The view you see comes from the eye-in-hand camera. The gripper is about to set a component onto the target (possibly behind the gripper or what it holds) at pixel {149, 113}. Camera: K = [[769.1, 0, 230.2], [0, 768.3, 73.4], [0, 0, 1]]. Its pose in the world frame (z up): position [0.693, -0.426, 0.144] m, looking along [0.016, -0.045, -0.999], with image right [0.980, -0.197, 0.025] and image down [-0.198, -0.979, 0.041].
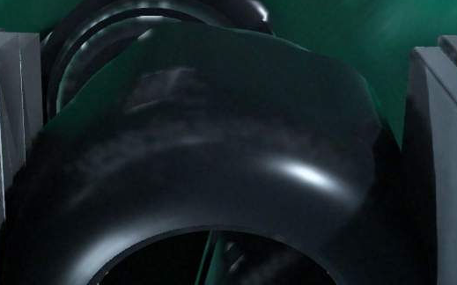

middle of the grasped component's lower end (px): (218, 181)
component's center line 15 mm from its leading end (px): (218, 263)
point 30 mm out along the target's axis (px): (122, 145)
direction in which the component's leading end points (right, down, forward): [-0.01, -0.40, 0.92]
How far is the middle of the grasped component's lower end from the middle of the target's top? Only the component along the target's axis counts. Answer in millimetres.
Unclear from nearly end-on: roughly 4 to 15 mm. A look from the side would help.
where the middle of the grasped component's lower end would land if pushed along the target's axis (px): (217, 167)
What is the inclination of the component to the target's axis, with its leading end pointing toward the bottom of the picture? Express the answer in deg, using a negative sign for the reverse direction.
-21
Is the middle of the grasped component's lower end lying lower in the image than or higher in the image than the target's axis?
lower
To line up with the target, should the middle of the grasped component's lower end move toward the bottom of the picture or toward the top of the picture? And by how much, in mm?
up, 7.0 mm
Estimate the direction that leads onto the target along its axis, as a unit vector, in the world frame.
[0.00, 0.00, -1.00]
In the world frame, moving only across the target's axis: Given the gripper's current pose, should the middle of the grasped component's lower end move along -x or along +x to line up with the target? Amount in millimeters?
-x, 7.1 mm
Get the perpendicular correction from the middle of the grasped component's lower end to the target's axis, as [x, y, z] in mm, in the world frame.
[-7.1, 8.5, 0.0]
